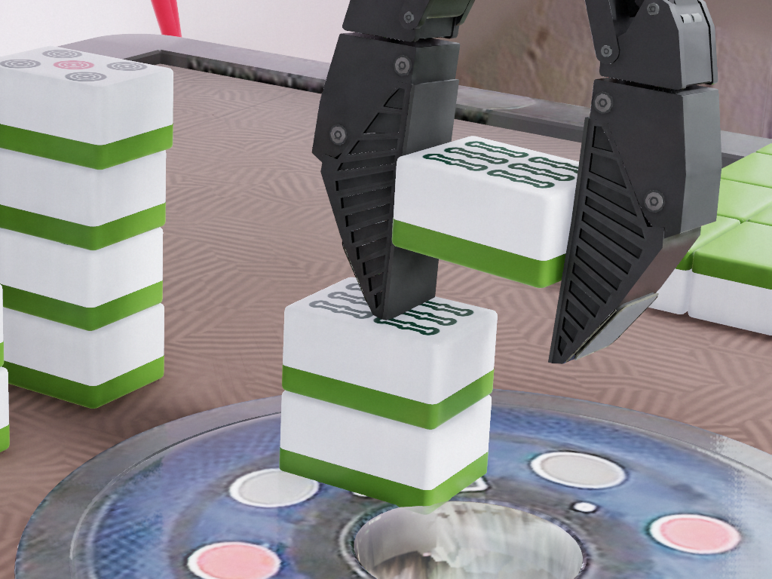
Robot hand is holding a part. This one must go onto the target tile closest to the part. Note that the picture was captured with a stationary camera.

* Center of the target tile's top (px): x=391, y=308
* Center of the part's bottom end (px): x=501, y=253
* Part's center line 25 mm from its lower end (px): x=508, y=163
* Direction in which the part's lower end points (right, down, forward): [-0.05, 0.94, 0.33]
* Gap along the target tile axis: 20.5 mm
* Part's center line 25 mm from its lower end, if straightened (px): x=507, y=163
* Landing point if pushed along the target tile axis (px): x=496, y=325
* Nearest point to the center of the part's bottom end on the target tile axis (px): x=395, y=237
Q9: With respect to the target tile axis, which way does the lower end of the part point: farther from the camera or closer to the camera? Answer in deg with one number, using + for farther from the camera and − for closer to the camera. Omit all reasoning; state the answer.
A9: 0.6
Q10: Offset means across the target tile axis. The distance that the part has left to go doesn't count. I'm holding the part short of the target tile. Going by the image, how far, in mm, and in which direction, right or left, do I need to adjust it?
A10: 29.0 mm, left
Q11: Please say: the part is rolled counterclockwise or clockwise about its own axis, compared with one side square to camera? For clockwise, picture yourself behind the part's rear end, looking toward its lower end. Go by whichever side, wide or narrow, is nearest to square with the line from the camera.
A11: Clockwise
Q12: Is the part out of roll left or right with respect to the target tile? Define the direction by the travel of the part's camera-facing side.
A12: Left
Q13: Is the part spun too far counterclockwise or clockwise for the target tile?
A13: Clockwise
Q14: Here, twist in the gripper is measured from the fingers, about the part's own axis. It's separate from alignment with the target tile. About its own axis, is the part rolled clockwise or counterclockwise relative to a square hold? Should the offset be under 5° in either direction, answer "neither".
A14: Clockwise
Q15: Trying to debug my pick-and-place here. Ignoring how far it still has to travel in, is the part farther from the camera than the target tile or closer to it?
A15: Closer
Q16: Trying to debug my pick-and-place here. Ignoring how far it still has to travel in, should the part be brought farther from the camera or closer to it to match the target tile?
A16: Farther
